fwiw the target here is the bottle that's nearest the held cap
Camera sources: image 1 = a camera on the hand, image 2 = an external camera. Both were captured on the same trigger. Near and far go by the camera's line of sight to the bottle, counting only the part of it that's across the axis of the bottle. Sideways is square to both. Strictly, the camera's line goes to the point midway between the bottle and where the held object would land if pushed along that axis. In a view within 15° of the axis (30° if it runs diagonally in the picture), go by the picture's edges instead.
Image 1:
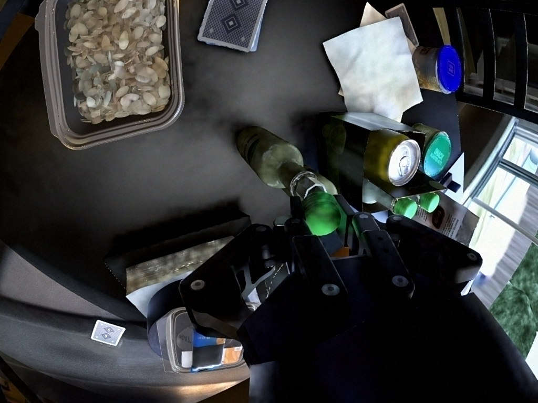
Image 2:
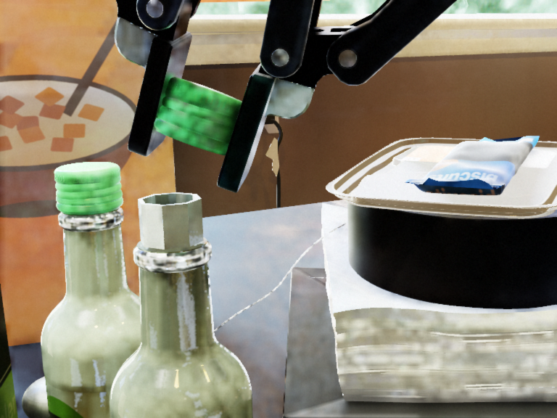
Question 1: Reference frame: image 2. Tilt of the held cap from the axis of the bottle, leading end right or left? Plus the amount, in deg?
Left, 22 degrees
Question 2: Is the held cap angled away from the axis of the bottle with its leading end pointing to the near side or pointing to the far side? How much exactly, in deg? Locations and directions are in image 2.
Near side, 3 degrees
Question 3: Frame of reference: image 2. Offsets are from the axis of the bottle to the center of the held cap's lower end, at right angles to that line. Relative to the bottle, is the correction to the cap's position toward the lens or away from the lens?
Away from the lens
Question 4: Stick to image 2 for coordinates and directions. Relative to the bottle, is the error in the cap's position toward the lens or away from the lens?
Toward the lens
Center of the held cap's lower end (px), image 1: (317, 205)
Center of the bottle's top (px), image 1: (315, 195)
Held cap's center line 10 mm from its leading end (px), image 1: (320, 215)
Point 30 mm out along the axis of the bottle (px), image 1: (338, 215)
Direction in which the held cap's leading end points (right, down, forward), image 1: [-0.01, -0.63, 0.77]
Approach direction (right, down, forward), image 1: [-0.35, -0.46, 0.81]
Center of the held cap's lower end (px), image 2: (191, 142)
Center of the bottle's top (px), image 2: (169, 198)
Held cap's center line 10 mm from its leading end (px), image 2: (202, 112)
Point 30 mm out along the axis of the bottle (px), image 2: (163, 104)
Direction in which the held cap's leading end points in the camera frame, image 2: [-0.34, 0.93, 0.10]
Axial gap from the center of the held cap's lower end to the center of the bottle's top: 18.5 mm
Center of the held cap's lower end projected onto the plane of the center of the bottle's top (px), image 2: (194, 201)
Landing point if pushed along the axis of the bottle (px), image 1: (305, 193)
